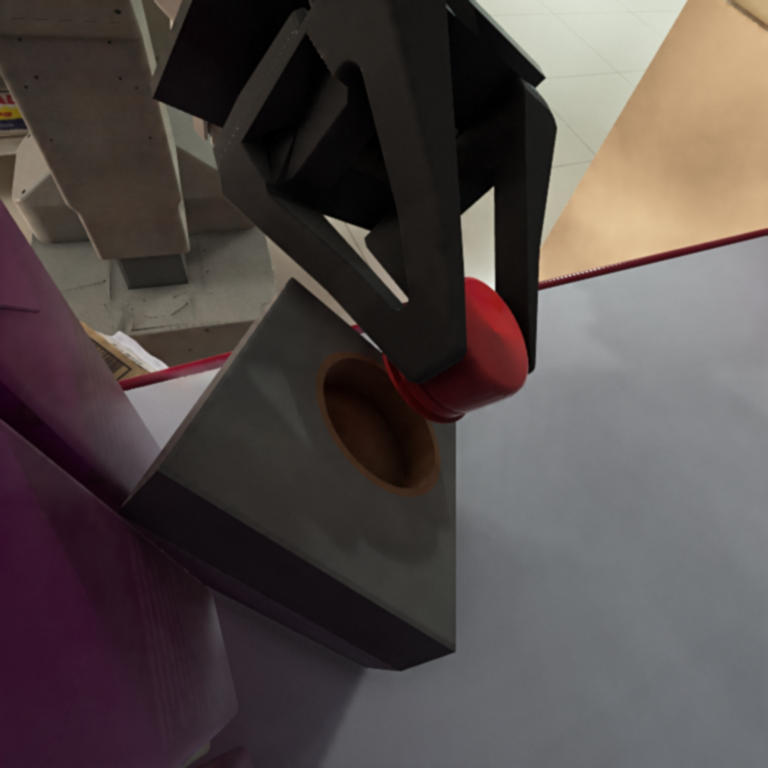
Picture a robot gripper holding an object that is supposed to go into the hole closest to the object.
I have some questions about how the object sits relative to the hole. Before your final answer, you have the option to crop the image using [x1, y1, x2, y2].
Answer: [300, 290, 580, 570]
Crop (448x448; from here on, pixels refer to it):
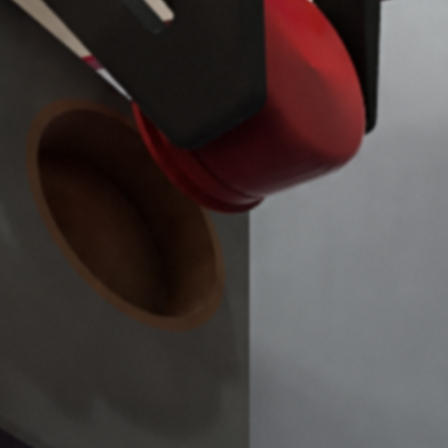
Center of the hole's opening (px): (133, 206)
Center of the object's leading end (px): (202, 117)
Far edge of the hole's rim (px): (177, 170)
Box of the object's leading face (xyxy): [126, 23, 267, 215]
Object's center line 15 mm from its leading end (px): (278, 79)
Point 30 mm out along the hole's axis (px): (274, 99)
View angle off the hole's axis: 57 deg
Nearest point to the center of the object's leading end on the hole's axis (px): (205, 151)
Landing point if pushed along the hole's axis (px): (133, 171)
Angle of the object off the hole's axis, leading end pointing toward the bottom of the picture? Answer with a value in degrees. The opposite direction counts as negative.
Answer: -10
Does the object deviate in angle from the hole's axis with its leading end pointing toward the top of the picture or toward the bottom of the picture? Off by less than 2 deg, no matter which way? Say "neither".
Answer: Up
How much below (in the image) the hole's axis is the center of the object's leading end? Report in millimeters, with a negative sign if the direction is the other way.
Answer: -5
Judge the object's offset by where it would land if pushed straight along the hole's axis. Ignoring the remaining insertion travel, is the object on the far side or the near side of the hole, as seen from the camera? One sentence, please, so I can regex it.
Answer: It is on the far side.
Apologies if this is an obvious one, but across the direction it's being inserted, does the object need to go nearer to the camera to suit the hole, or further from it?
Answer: nearer
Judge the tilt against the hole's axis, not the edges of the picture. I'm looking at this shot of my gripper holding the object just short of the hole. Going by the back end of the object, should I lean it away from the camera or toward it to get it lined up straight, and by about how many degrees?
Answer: Away from the camera, 11°
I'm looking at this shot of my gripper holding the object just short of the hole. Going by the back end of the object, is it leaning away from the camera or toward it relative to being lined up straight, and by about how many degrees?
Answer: Toward the camera, 11°
